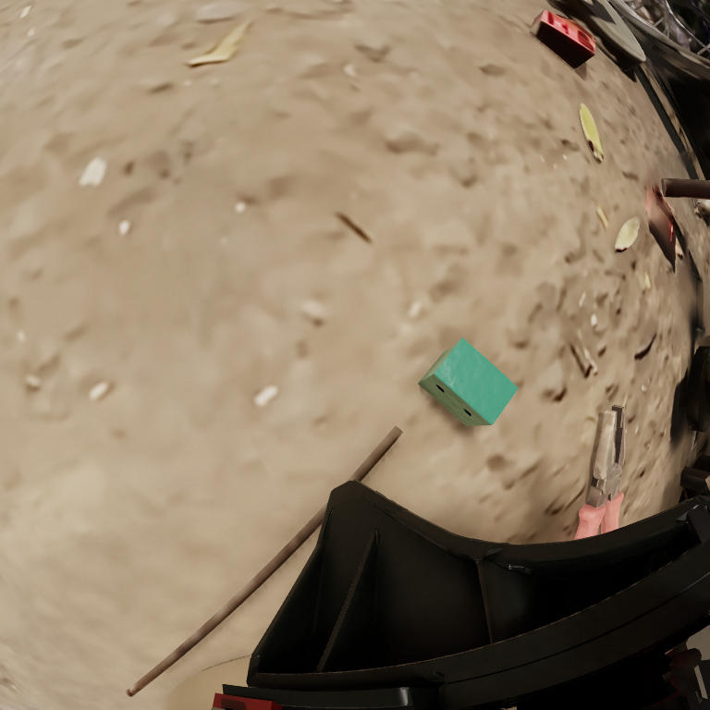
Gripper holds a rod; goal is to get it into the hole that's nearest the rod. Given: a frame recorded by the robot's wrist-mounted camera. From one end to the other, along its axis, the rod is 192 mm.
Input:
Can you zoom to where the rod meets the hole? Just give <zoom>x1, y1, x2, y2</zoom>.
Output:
<zoom>320, 350, 490, 520</zoom>
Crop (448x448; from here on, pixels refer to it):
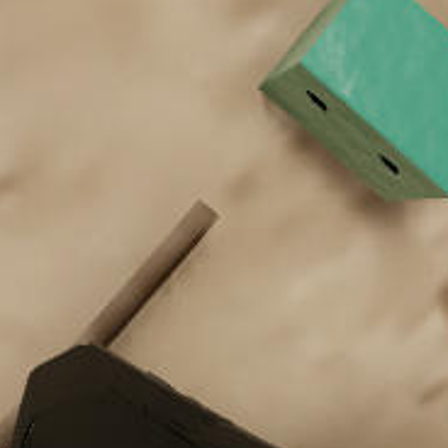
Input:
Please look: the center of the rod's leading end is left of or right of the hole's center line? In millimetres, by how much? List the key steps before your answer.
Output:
Leading end at (211, 210), hole at (316, 100)
Gap along the axis ≈ 23.6 mm
Pushed straight in, it lands at (307, 93)
Its miss has a component of 10.9 px left
Scale that way ≈ 6.38 px/mm
Offset = 10.9 / 6.38 = 1.7 mm
Final answer: left, 1.7 mm
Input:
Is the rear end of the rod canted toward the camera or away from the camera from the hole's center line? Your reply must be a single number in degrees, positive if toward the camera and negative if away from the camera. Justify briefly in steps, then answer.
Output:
If it were straight, the rod would be seen about 84° from end-on
It's seen about 80° from end-on
Its rear end leans 84 - 80 = 4° toward the camera, so its leading end points away from the camera
Final answer: 4
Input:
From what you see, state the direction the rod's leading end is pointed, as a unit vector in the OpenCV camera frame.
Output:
[0.66, -0.70, 0.25]
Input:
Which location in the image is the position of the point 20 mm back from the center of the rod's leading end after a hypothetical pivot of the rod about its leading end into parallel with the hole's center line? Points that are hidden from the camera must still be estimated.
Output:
(124, 310)
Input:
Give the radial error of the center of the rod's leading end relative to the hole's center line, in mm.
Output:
1.7 mm
